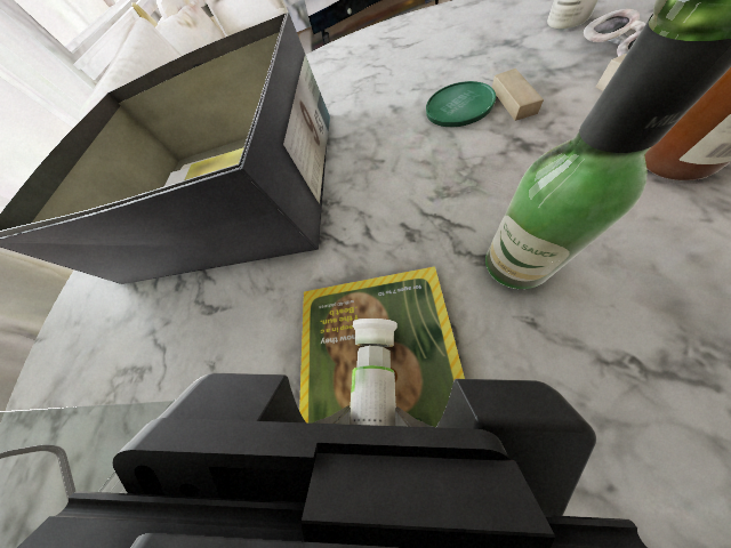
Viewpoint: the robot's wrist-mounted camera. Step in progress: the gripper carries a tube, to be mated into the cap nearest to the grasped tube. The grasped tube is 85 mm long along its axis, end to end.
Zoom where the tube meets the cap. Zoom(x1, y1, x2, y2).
zoom(310, 320, 430, 440)
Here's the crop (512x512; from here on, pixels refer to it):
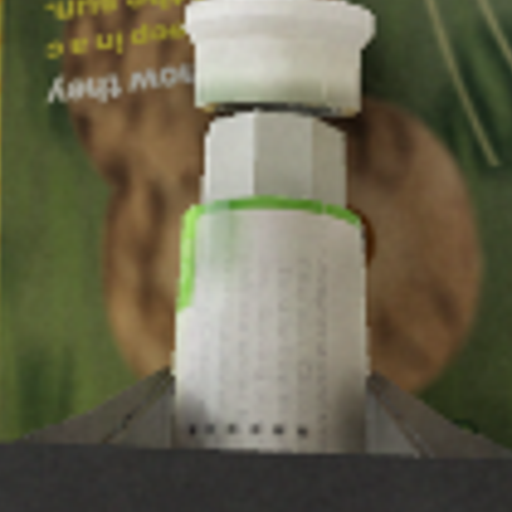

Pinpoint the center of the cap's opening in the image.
x=276, y=109

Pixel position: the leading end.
x=273, y=136

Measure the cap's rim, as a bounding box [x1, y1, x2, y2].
[204, 102, 346, 116]

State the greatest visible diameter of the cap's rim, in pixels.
143

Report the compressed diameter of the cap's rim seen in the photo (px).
13

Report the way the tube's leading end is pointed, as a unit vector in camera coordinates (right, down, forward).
[0.04, -0.78, 0.62]

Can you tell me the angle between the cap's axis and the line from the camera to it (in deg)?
85

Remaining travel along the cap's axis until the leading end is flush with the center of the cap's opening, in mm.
4.6 mm

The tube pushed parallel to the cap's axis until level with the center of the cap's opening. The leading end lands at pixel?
x=274, y=107

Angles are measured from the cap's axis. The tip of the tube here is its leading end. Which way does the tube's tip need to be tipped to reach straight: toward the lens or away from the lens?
Toward the lens, by 16°.

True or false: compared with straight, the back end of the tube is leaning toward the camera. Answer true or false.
true

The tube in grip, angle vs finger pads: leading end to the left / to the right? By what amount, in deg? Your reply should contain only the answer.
0°
